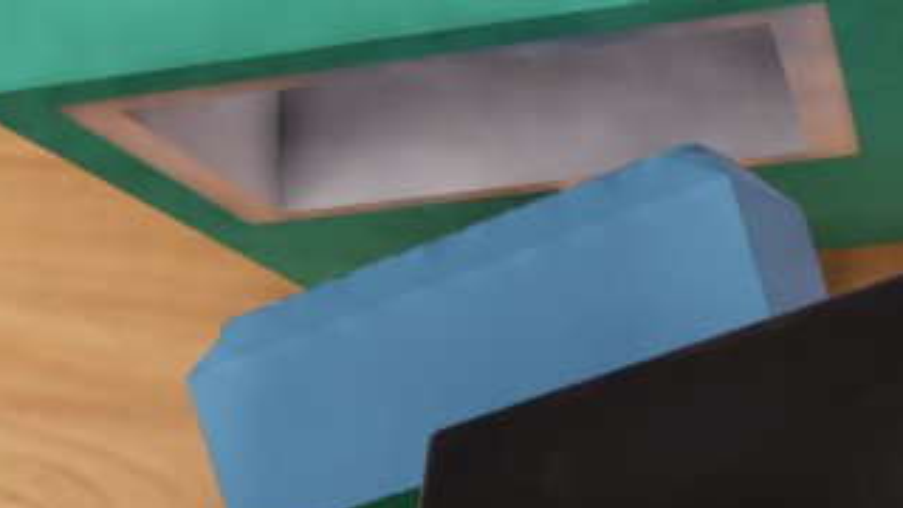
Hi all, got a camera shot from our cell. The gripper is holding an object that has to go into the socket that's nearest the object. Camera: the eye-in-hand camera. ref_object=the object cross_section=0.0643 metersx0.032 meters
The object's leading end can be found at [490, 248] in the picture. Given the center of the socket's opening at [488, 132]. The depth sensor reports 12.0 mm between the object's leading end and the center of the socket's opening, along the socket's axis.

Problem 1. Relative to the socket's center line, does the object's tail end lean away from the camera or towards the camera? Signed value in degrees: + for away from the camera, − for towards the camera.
5
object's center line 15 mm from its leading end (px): [529, 376]

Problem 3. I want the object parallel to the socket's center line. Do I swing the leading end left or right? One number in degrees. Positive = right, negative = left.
15

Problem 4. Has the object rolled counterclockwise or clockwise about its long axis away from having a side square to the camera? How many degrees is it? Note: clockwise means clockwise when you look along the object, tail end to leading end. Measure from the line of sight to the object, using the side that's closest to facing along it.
counterclockwise, 22°

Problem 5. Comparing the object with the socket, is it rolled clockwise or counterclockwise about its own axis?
counterclockwise
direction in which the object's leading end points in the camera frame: [-0.29, -0.96, -0.01]
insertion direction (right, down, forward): [-0.05, -0.99, 0.11]
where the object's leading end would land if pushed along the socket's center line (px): [486, 144]

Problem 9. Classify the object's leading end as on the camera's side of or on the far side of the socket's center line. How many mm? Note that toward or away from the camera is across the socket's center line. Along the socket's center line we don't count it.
far side, 3.7 mm
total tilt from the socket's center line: 15°
